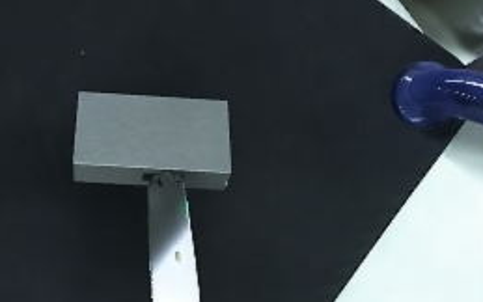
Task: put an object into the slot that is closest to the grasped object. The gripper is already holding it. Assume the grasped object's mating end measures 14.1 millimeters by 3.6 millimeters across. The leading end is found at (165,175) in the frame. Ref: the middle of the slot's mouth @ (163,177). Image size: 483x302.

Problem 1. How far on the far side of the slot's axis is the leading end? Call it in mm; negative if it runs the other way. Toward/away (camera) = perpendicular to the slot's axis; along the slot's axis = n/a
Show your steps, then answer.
Leading end at (165,175), slot at (163,177)
Gap along the axis ≈ 2.1 mm
Pushed straight in, it lands at (165,170)
Its miss has a component of 7.4 px towards the camera
Scale that way ≈ 1.68 px/mm
Offset = 7.4 / 1.68 = 4.4 mm
Answer: -4.4
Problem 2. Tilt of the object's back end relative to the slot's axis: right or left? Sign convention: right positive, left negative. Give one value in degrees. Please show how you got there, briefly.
Leading end at (165,175)
30 mm back along its center line: (172,248)
If it were straight, that would be at (164,250)
The difference has a component of 7.3 px right
At about 3.03 px/mm, that's 7.3 / 3.03 = 2.4 mm
Its back end leans asin(2.4 / 30) = 5° that way, so its leading end points left
Answer: 5
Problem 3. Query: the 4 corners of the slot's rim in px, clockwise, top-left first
(143,172), (185,175), (183,182), (141,180)
